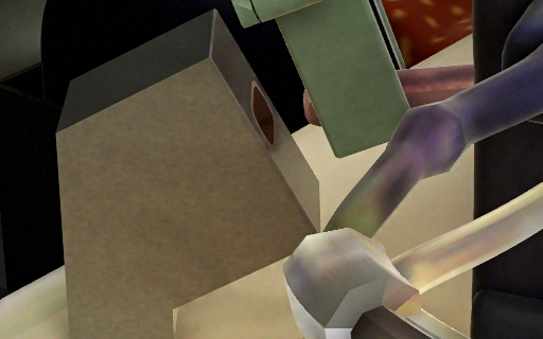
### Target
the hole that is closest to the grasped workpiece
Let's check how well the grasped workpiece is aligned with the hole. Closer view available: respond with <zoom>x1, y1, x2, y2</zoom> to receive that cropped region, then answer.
<zoom>220, 0, 510, 290</zoom>
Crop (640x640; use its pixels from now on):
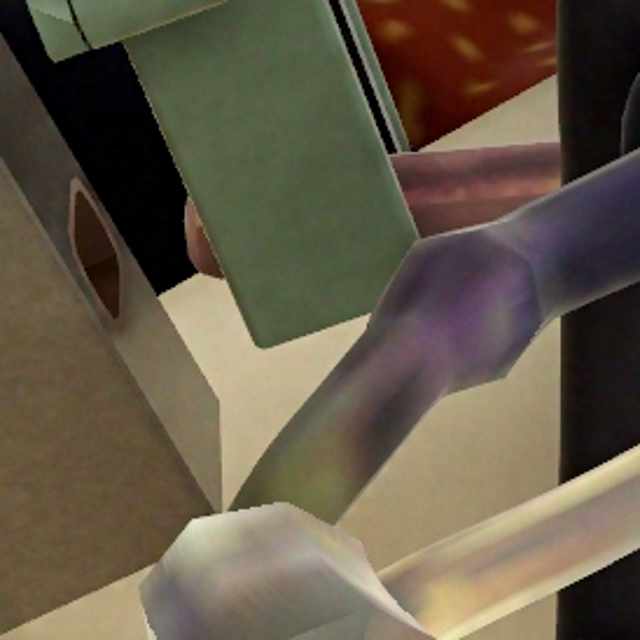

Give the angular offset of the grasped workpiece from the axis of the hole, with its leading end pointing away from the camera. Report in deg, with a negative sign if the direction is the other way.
-11
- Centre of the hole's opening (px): (97, 253)
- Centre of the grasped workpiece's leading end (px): (184, 228)
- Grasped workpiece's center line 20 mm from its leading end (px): (346, 213)
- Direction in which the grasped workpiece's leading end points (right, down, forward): [-1.00, 0.09, 0.03]
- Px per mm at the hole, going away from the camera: 1.8
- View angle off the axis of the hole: 77°
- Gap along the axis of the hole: 11.2 mm
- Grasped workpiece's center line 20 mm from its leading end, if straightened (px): (329, 158)
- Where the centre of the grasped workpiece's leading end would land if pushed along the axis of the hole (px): (105, 267)
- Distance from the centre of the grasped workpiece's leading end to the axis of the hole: 2.1 mm
